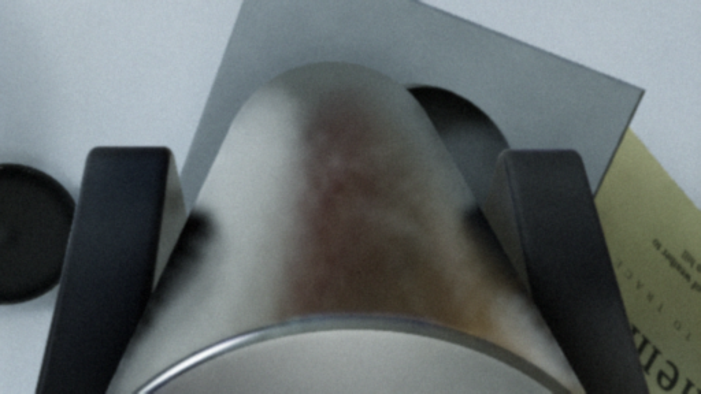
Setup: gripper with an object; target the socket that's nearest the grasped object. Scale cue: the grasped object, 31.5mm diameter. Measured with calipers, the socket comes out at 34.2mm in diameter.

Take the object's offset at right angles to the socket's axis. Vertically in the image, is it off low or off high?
High

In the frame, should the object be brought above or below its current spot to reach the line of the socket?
Below

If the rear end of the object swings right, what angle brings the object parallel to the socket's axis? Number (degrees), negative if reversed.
-15

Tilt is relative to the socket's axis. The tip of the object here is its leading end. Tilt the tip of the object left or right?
Right

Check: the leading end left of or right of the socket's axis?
Left

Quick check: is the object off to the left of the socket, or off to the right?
It's off to the left.

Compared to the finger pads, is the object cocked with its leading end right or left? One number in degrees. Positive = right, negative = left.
1

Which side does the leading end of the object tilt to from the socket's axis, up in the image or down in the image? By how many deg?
Up, 12 deg
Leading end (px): (332, 171)
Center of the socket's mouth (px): (408, 194)
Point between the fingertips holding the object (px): (333, 210)
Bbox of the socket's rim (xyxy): [303, 84, 519, 301]
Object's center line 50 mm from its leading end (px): (339, 337)
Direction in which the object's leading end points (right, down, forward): [-0.03, -0.31, 0.95]
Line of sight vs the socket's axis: 11 deg

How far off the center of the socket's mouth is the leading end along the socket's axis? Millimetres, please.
Hard to tell from nearly end-on: roughly 4 to 18 mm. A look from the side would help.
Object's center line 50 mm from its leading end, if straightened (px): (177, 212)
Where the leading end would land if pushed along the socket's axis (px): (351, 166)
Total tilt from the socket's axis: 20 deg
